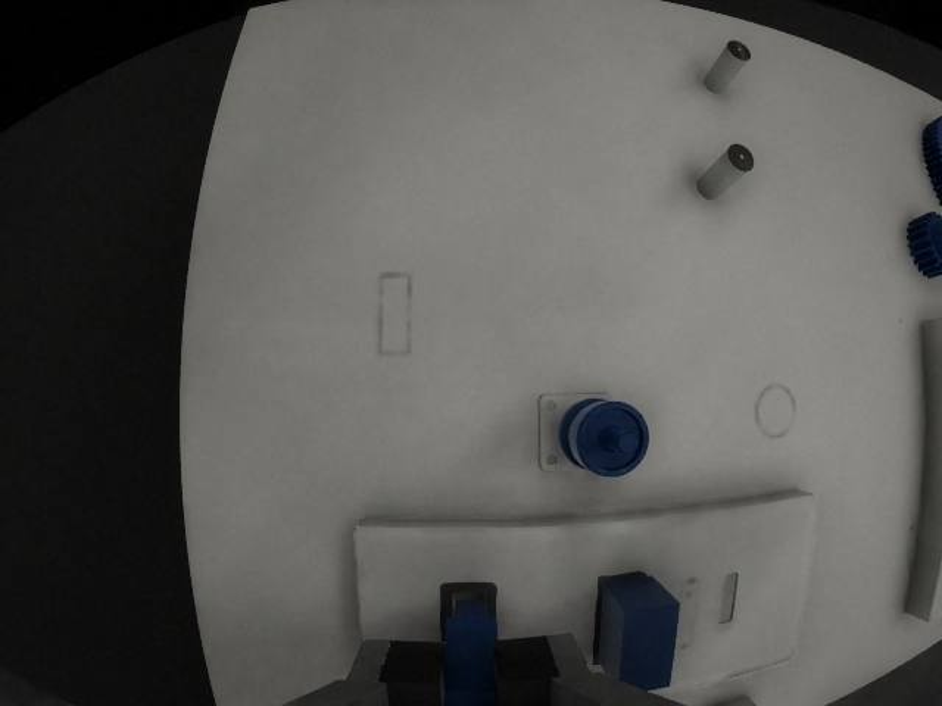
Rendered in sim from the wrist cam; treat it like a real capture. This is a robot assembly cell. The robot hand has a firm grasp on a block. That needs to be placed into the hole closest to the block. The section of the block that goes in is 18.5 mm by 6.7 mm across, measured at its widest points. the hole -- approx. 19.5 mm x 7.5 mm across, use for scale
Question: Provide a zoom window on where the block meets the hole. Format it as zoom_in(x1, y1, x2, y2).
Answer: zoom_in(380, 496, 590, 706)
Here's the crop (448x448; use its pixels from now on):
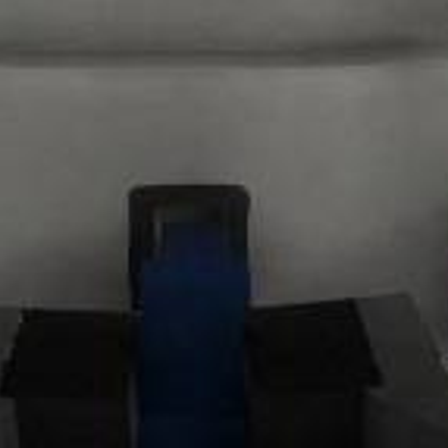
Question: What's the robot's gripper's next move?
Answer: Swing the block's back end 4.8° nearer to the camera, pivoting on its leading end. Then slide it straight in.
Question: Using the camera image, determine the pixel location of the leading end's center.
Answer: [193, 296]
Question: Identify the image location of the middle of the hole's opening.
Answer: [189, 286]
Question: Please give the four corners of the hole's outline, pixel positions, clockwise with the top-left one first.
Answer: [152, 206], [224, 206], [224, 360], [155, 360]
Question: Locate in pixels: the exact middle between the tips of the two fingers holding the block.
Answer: [192, 364]
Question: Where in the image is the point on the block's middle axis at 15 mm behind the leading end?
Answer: [193, 381]
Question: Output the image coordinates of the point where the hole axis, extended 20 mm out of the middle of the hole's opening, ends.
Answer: [188, 385]
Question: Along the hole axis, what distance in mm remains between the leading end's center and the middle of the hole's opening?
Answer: 3 mm
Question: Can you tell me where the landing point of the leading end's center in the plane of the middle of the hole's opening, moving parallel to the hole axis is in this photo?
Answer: [193, 283]
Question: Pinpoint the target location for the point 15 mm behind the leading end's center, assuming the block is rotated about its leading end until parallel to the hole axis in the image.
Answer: [193, 371]
